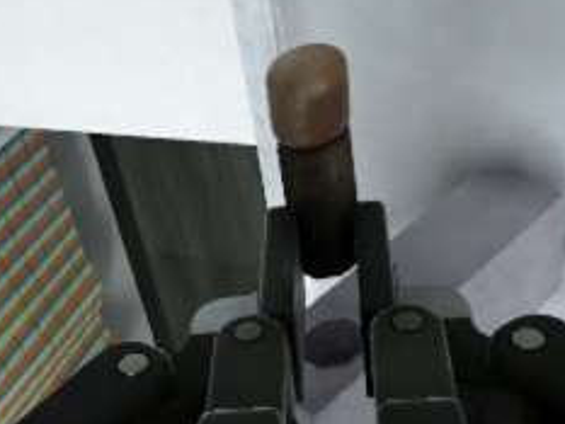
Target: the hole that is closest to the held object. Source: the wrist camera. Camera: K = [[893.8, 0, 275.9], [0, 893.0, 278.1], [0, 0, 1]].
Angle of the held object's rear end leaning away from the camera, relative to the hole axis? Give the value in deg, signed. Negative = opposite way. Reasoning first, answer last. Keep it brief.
Leading end at (329, 261)
30 mm back along its center line: (311, 140)
If it were straight, that would be at (310, 141)
The difference has a component of 0.3 px further from the camera
At about 2.68 px/mm, that's 0.3 / 2.68 = 0.1 mm
Its rear end leans asin(0.1 / 30) = 0° that way
=> 0
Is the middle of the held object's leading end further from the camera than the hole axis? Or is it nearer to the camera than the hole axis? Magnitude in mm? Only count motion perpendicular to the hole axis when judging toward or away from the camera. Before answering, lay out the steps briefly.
Leading end at (329, 261), hole at (333, 342)
Gap along the axis ≈ 22.0 mm
Pushed straight in, it lands at (342, 336)
Its miss has a component of 5.1 px further from the camera
Scale that way ≈ 3.02 px/mm
Offset = 5.1 / 3.02 = 1.7 mm
=> Further, 1.7 mm
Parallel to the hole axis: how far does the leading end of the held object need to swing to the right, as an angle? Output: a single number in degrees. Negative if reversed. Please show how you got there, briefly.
Leading end at (329, 261)
30 mm back along its center line: (311, 140)
If it were straight, that would be at (310, 141)
The difference has a component of 1.4 px to the right
At about 5.21 px/mm, that's 1.4 / 5.21 = 0.3 mm
Its rear end leans asin(0.3 / 30) = 1° that way, so its leading end points to the left
=> 1
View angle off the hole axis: 46°
